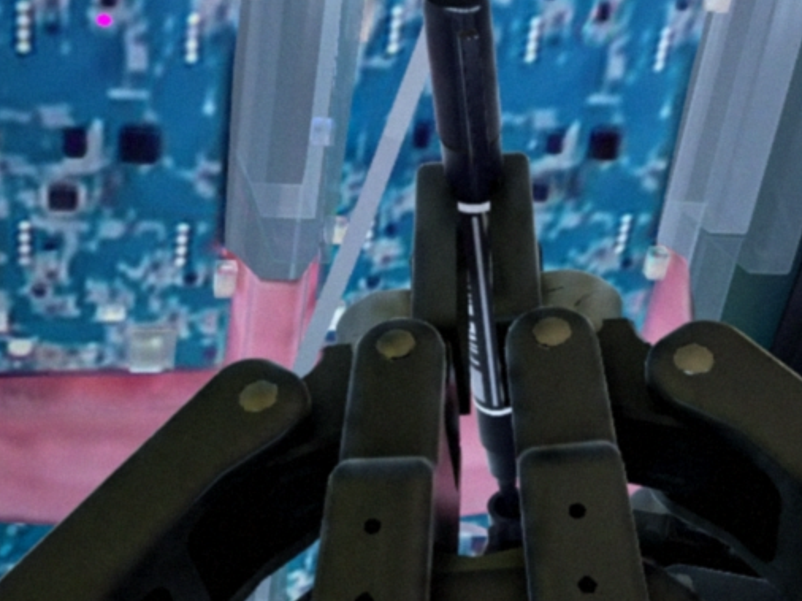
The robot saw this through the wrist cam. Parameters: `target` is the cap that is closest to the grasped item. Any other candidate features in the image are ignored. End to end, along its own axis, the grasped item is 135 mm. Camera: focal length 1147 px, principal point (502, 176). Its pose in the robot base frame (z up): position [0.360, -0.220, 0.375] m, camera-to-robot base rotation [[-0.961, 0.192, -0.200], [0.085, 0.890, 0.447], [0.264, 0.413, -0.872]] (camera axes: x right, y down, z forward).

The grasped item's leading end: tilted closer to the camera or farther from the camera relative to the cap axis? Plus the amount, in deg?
farther, 14.3 deg

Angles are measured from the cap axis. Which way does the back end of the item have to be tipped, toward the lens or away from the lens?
Away from the lens

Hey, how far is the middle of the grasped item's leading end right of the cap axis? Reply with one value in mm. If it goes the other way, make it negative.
-0.5

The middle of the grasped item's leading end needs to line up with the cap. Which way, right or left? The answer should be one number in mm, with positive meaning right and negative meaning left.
0.5

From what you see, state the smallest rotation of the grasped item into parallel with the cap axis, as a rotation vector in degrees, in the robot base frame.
[14, 0, -3]

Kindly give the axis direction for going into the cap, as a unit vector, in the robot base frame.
[0.00, 1.00, -0.03]

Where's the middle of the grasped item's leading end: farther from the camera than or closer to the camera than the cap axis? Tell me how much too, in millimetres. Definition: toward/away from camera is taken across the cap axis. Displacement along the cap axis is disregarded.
farther, 0.1 mm

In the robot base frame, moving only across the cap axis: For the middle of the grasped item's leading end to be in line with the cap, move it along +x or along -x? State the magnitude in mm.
-x, 0.4 mm

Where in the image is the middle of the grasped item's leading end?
(509, 503)

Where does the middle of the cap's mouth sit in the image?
(511, 505)

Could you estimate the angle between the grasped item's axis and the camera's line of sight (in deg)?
31.4 deg

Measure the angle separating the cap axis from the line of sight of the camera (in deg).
45.5 deg

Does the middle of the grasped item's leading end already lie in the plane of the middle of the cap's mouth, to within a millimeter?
yes

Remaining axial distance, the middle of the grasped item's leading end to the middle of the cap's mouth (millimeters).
0.5 mm

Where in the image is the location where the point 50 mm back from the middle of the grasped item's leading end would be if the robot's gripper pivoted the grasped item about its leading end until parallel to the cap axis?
(491, 318)

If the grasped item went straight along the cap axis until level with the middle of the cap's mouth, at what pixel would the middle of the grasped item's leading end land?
(509, 505)
